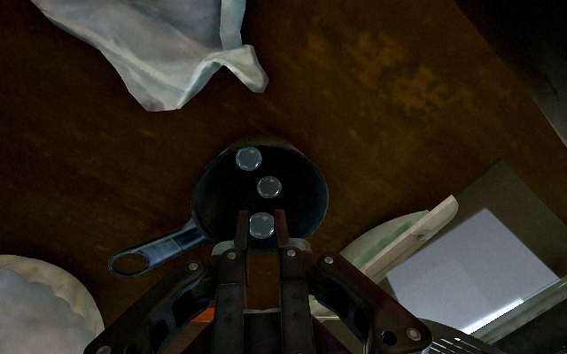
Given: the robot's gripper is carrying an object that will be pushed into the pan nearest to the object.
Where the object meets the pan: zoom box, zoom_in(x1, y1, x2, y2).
zoom_in(110, 50, 380, 320)
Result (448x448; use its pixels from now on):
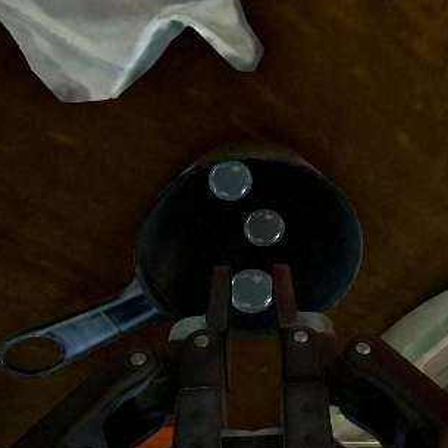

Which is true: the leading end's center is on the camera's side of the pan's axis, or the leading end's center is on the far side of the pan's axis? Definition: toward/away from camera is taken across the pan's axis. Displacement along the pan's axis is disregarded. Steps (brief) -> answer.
Leading end at (251, 285), pan at (249, 256)
Gap along the axis ≈ 6.0 mm
Pushed straight in, it lands at (251, 276)
Its miss has a component of 20.4 px away from the camera
Scale that way ≈ 2.03 px/mm
Offset = 20.4 / 2.03 = 10.0 mm
=> far side

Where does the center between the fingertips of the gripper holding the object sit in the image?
(251, 284)

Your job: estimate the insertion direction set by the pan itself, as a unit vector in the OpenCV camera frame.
[-0.06, -0.49, 0.87]

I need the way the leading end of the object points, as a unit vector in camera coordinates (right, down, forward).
[-0.07, -0.46, 0.88]

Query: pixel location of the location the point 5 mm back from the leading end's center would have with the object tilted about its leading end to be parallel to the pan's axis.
(251, 293)
